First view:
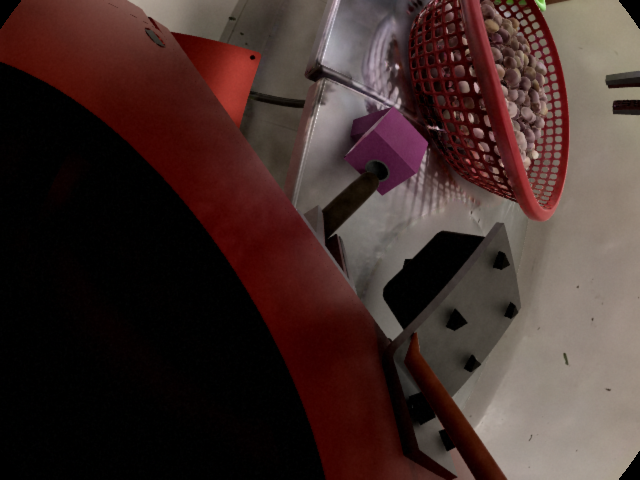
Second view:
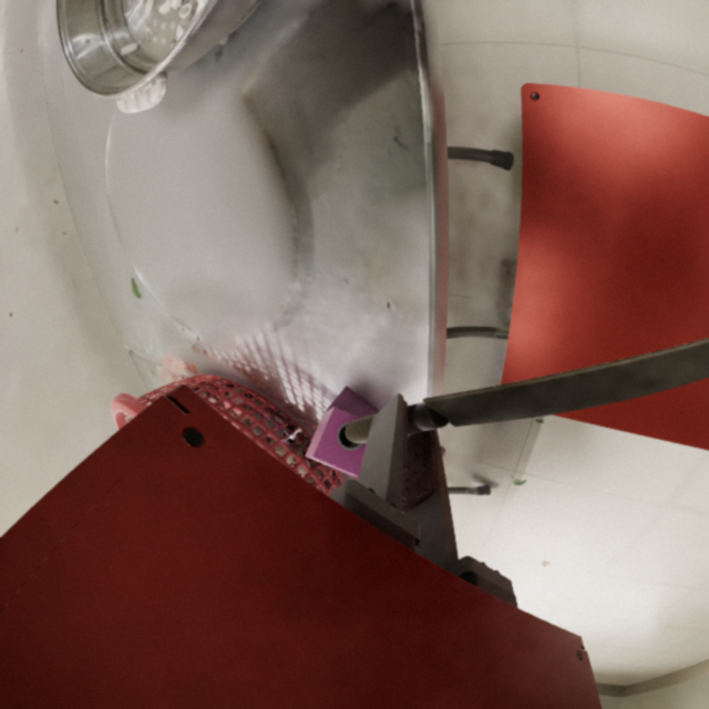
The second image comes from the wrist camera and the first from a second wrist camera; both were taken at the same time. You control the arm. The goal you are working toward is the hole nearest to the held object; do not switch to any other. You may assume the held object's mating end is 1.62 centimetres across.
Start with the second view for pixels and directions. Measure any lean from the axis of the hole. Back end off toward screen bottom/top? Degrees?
Toward screen top, 2°

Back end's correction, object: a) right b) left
b

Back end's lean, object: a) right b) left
a

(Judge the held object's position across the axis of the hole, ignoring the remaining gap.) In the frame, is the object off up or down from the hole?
up
